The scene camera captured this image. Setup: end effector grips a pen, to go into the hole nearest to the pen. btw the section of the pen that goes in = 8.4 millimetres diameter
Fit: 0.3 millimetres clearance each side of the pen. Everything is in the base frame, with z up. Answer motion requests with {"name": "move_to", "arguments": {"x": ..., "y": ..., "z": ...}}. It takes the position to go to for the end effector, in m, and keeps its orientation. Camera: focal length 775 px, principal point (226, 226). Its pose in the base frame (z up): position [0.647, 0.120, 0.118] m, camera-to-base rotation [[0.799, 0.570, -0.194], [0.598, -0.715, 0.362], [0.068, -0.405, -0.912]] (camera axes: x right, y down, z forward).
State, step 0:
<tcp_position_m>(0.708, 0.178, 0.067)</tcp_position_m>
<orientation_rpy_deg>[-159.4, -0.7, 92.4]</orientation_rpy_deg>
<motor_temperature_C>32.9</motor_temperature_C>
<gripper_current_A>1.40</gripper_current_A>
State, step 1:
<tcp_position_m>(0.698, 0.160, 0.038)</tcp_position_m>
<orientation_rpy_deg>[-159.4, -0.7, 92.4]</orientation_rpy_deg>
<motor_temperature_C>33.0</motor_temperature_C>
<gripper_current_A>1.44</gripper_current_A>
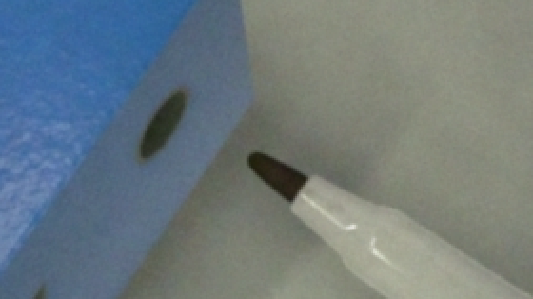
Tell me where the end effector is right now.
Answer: (0.698, 0.160, 0.038)
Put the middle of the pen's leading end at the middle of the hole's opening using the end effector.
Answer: {"name": "move_to", "arguments": {"x": 0.686, "y": 0.160, "z": 0.032}}
